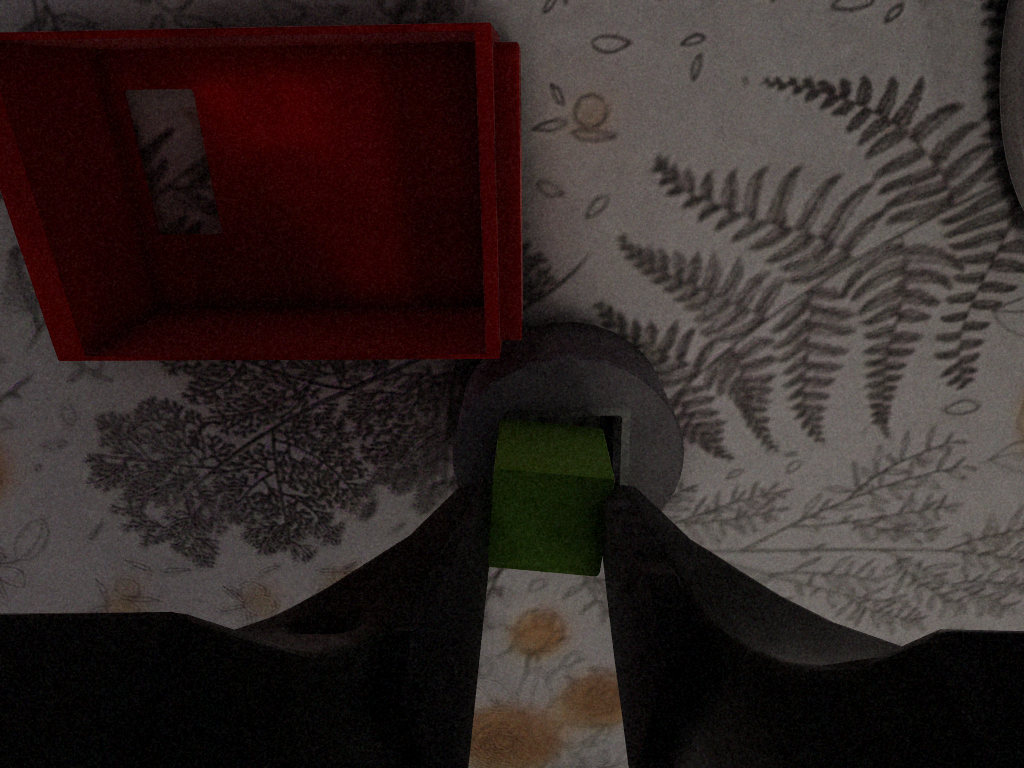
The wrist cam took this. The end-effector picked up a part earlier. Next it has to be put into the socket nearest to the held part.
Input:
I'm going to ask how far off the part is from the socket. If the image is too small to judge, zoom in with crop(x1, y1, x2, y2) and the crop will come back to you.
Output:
crop(410, 350, 710, 650)
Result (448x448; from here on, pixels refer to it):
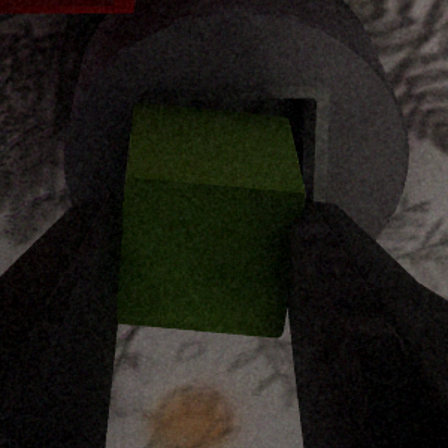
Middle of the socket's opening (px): (235, 169)
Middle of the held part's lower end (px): (203, 175)
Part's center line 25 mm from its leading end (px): (206, 261)
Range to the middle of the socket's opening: 16.2 cm
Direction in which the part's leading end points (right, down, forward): [0.03, -0.37, 0.93]
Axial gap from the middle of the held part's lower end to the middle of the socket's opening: 2 mm
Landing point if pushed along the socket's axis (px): (203, 170)
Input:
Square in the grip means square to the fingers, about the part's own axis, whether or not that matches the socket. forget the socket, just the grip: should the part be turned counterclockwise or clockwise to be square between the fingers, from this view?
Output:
counterclockwise
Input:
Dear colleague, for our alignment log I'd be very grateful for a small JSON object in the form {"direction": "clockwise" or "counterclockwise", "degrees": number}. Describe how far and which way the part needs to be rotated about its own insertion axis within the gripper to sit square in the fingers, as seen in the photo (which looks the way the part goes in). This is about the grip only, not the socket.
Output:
{"direction": "counterclockwise", "degrees": 6}
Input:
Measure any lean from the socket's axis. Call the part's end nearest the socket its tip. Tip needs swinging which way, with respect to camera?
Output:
Toward the camera.
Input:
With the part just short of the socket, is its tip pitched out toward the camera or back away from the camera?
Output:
Back away from the camera
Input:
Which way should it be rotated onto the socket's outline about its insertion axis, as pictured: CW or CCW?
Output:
CCW
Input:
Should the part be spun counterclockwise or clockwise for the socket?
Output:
Counterclockwise
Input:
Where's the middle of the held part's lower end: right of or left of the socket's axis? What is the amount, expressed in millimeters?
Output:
Left, 5 mm
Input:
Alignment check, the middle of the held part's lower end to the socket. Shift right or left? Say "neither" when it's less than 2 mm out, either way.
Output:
Right
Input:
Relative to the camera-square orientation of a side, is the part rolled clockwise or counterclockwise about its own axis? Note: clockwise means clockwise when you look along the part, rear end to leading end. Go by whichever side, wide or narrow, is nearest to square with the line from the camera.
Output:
Clockwise
